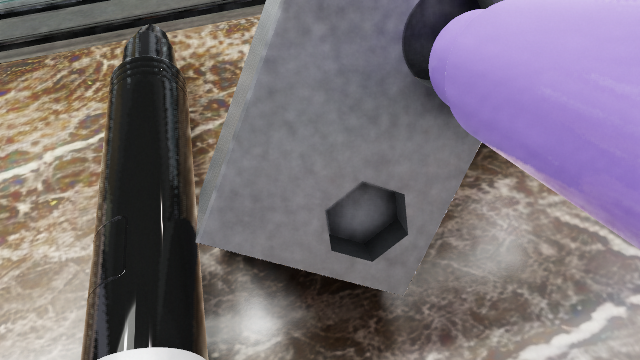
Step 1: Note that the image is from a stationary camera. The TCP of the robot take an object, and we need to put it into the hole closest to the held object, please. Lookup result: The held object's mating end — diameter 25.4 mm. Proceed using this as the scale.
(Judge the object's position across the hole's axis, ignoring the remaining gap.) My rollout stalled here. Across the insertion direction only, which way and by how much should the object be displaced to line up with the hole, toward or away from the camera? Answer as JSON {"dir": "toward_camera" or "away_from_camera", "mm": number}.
{"dir": "toward_camera", "mm": 6.9}
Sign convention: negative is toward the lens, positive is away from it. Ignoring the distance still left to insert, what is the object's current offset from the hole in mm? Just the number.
6.9
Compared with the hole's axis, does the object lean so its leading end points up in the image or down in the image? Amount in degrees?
Down, 3 deg
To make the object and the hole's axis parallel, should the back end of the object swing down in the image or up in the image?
Down
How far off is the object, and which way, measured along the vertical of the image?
2.7 mm toward the bottom
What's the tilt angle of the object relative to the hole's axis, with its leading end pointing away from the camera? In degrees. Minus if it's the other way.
+3
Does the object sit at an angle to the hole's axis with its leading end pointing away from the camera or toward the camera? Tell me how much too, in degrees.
Away, 3 deg
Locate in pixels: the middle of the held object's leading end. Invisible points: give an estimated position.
(476, 61)
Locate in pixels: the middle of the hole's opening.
(452, 38)
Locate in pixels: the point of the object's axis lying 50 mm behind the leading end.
(596, 99)
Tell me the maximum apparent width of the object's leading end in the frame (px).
106 px
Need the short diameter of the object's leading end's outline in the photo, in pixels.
93 px
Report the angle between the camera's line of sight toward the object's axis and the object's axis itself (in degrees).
24 deg
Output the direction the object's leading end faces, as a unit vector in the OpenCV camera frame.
[-0.13, -0.32, 0.94]
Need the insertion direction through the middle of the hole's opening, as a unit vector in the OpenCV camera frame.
[-0.16, -0.39, 0.91]
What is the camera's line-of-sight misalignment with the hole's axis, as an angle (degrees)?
24 deg
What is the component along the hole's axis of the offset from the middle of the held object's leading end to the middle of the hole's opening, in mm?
4.0 mm
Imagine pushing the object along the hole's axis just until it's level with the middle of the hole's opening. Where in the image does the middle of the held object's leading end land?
(469, 58)
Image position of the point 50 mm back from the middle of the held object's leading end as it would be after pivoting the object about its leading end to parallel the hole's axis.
(598, 120)
